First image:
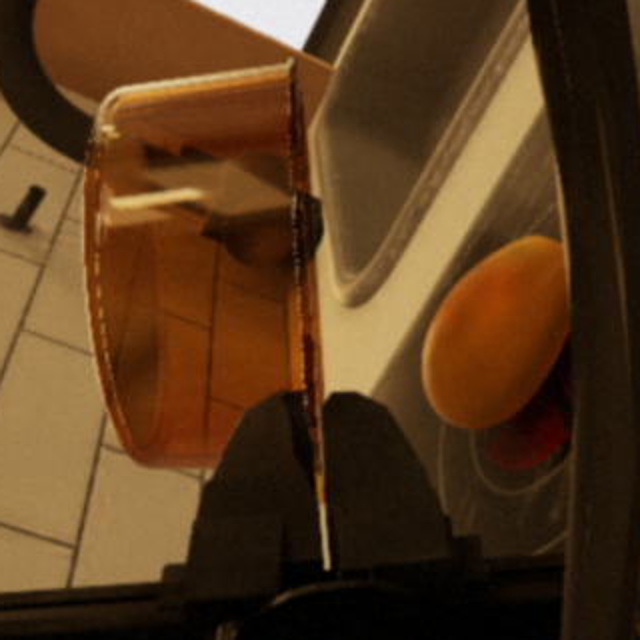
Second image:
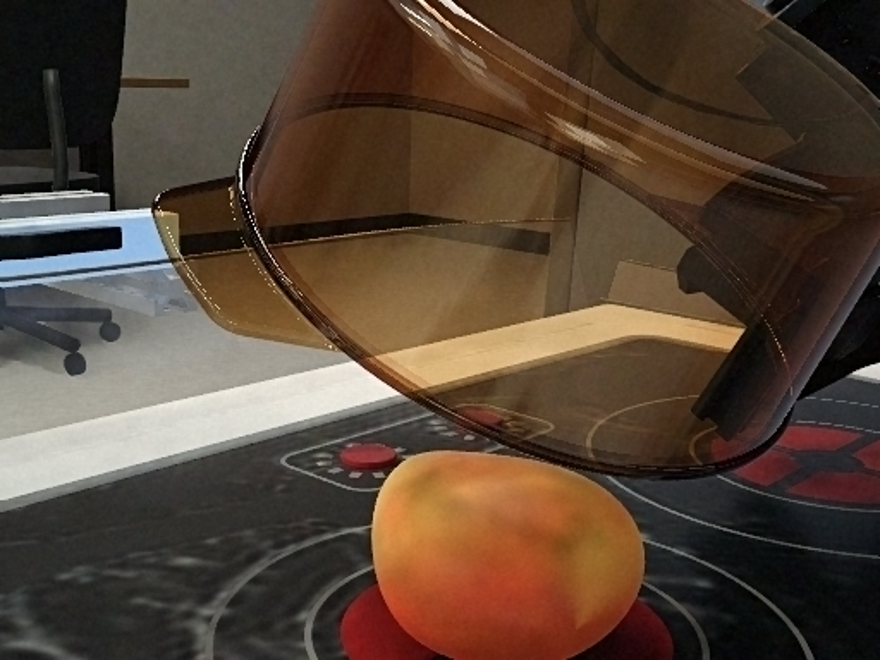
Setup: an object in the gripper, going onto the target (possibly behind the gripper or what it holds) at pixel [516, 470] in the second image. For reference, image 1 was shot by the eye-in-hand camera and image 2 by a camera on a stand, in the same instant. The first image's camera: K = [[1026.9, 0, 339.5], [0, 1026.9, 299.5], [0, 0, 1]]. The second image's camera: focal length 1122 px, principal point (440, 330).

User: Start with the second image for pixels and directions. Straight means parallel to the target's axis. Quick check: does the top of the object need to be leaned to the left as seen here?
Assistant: Yes.

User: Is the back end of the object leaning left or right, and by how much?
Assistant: Right, 22°

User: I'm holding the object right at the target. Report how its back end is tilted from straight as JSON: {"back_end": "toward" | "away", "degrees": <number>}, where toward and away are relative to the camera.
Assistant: {"back_end": "toward", "degrees": 21}

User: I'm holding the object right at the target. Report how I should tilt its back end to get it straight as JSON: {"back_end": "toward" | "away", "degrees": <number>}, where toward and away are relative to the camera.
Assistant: {"back_end": "away", "degrees": 21}
